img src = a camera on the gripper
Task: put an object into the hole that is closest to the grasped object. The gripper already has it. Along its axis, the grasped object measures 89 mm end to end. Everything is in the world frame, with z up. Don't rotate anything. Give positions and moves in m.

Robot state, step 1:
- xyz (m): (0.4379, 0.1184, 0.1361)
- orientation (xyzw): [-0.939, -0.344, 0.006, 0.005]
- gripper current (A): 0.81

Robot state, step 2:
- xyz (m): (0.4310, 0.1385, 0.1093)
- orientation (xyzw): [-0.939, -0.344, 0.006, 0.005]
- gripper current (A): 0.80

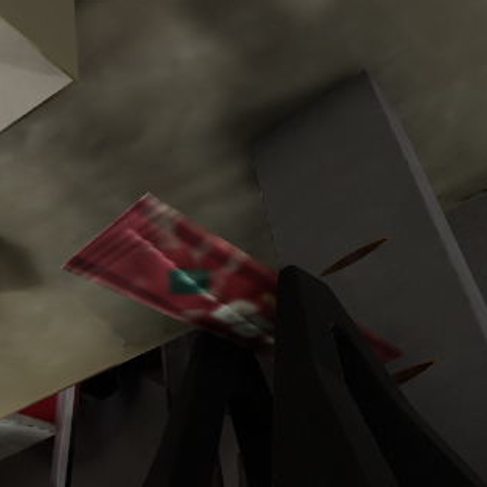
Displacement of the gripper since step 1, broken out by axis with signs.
(-0.0069, 0.0201, -0.0268)
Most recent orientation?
[-0.939, -0.344, 0.006, 0.005]
